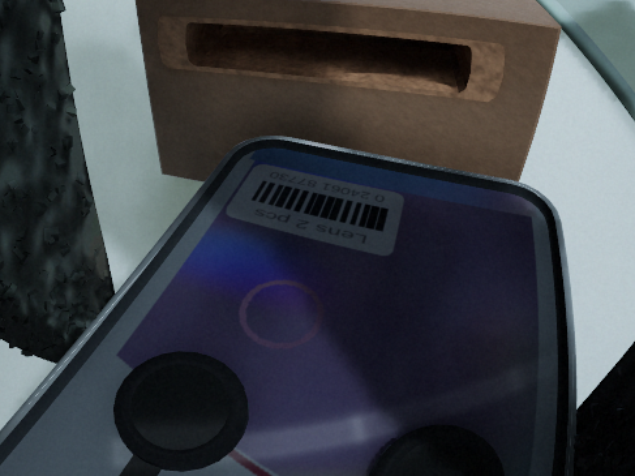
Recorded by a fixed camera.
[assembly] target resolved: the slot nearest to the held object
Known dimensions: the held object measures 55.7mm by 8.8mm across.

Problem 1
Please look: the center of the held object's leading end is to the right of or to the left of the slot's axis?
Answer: right
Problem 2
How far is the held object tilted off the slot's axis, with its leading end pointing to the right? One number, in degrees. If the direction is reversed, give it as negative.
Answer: 6
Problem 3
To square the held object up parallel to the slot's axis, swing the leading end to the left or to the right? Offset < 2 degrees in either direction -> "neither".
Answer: left
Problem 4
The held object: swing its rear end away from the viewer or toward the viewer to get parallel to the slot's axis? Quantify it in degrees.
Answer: 1 degree toward
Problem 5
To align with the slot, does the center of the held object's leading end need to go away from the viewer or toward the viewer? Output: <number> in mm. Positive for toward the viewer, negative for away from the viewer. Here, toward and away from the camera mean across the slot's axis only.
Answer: 12.0
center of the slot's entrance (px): (322,55)
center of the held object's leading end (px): (396,175)
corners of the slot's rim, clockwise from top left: (183,22), (475,46), (466,94), (187,65)
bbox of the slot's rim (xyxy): [183, 22, 475, 94]
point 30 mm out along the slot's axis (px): (288,141)
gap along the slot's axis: 16.4 mm
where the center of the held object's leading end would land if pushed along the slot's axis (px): (399,125)
